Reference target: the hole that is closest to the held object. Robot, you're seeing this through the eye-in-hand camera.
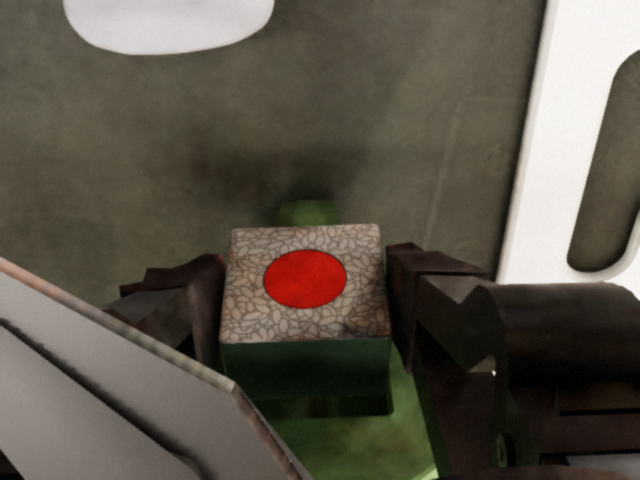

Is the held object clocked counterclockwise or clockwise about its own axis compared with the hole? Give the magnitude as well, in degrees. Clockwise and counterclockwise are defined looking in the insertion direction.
0°

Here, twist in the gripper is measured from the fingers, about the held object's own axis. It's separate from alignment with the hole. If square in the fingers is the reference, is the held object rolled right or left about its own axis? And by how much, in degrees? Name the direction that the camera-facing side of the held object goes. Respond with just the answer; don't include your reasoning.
1° left

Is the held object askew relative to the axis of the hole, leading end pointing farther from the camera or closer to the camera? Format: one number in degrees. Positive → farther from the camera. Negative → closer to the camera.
+4

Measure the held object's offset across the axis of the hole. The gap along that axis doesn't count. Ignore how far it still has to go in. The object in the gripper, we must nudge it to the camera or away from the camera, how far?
To the camera, 4.3 mm.
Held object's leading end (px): (308, 337)
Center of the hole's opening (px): (309, 355)
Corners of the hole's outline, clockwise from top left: (237, 305), (379, 300), (394, 415), (225, 421)
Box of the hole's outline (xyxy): [225, 300, 394, 421]
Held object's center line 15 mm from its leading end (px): (306, 294)
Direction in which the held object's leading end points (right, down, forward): [0.03, 0.74, 0.67]
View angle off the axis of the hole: 43°
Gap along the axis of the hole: 2.0 mm
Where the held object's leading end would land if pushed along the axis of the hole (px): (309, 342)
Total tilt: 4°
